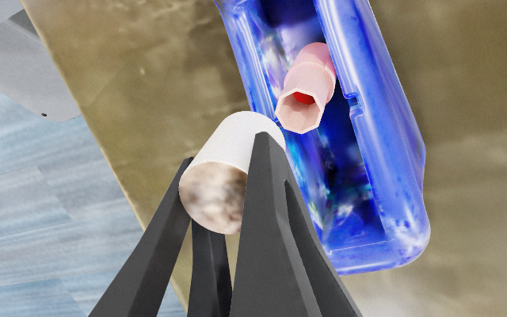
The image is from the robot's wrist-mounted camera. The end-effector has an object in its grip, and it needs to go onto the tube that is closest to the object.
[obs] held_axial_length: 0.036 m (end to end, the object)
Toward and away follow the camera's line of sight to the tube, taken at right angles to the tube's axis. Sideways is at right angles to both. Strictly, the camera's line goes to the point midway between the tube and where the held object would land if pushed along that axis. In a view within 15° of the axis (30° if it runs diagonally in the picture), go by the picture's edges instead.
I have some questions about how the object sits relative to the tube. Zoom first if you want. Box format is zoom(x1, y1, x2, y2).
zoom(180, 50, 340, 210)
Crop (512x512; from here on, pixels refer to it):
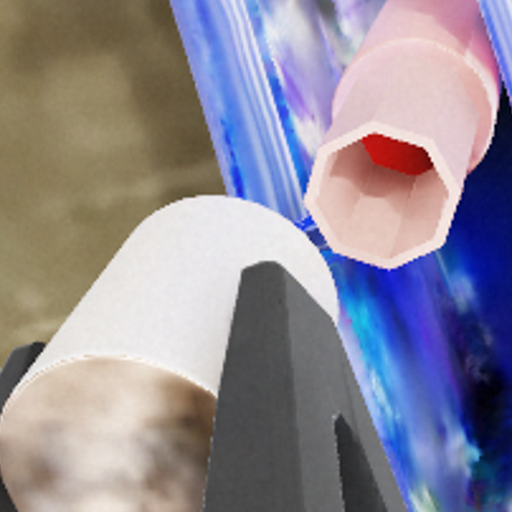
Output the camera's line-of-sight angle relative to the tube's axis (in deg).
23
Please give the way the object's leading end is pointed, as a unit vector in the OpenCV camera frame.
[0.24, -0.48, 0.84]
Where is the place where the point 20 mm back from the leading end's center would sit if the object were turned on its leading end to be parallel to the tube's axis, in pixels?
(177, 386)
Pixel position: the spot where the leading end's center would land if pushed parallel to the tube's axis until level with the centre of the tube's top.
(283, 199)
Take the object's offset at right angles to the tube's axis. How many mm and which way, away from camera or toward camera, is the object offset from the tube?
6.3 mm away from the camera.
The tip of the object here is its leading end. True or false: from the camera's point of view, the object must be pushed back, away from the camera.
False
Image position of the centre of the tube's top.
(380, 197)
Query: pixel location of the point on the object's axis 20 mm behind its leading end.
(177, 390)
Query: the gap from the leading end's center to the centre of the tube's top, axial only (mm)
31.1
